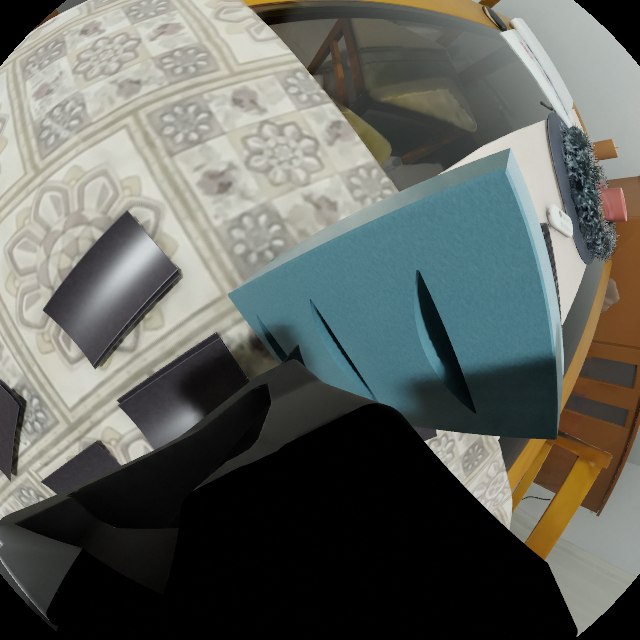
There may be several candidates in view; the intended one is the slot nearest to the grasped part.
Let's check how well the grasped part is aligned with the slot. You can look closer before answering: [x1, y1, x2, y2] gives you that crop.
[230, 230, 450, 450]
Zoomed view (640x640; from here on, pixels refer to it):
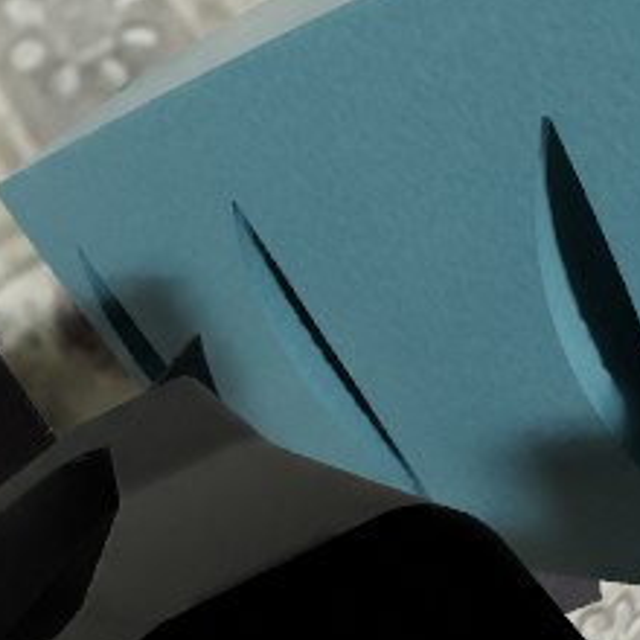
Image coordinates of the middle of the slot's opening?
(321, 371)
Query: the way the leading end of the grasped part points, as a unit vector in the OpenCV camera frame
[0.48, -0.58, 0.66]
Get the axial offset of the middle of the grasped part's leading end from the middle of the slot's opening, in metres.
0.013 m
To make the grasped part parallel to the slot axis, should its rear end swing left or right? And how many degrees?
Left, 5 deg
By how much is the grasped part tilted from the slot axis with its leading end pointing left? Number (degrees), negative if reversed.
5
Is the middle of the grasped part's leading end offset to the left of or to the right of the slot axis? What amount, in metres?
Right, 0.006 m
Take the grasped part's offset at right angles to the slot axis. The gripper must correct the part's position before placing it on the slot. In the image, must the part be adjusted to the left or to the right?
To the left
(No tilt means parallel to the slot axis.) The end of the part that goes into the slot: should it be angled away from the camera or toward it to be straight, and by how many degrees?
Toward the camera, 7°
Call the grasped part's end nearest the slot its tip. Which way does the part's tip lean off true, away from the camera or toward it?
Away
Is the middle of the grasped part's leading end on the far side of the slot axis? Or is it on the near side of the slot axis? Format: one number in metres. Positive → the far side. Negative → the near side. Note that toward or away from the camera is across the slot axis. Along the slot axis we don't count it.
0.006
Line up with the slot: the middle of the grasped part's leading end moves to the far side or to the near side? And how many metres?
Near side, 0.006 m
